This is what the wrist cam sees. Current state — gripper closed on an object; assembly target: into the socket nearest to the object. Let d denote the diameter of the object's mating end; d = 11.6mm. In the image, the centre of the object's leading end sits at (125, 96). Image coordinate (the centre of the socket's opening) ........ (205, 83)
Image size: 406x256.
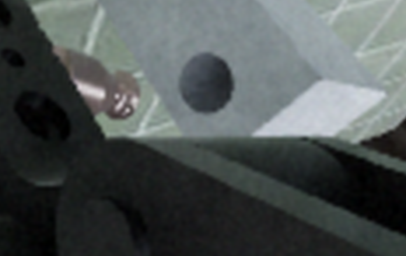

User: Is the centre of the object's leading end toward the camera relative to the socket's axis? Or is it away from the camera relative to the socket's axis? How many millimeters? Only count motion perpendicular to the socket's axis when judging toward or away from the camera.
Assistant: Toward, 1 mm

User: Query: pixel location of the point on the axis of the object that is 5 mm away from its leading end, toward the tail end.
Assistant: (102, 91)

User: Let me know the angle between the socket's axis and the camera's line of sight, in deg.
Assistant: 29°

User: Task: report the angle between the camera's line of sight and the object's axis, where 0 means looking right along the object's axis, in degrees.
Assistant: 51°

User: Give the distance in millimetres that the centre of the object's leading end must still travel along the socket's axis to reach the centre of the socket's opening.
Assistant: 29 mm

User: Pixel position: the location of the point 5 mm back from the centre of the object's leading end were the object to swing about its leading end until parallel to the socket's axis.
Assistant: (107, 94)

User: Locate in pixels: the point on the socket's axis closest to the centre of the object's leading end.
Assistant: (122, 70)

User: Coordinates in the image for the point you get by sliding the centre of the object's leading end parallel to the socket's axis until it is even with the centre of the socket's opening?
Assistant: (209, 105)
